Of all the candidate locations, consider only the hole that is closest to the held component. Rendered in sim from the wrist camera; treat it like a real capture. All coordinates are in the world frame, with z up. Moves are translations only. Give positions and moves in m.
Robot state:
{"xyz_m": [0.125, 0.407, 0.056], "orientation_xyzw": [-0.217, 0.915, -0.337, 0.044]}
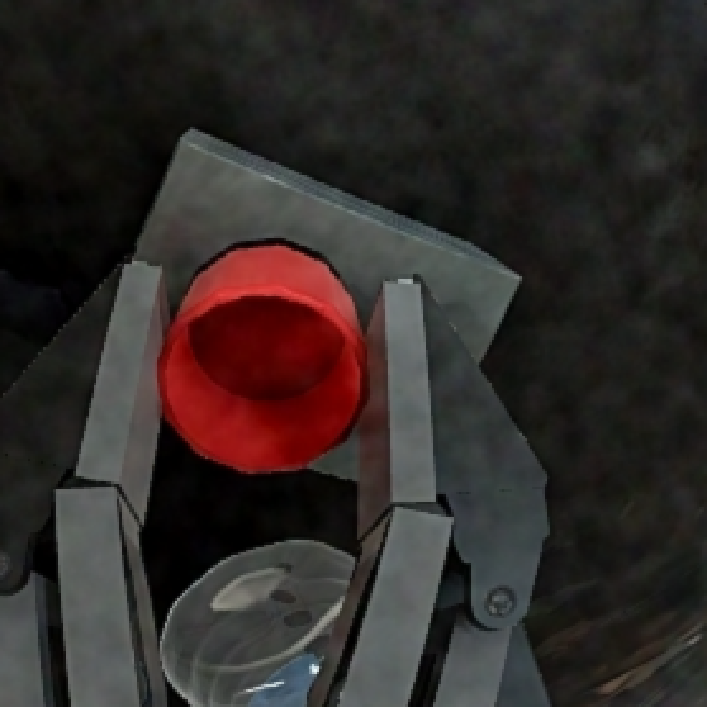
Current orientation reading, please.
[-0.217, 0.915, -0.337, 0.044]

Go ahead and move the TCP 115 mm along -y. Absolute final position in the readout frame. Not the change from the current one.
[0.125, 0.292, 0.056]
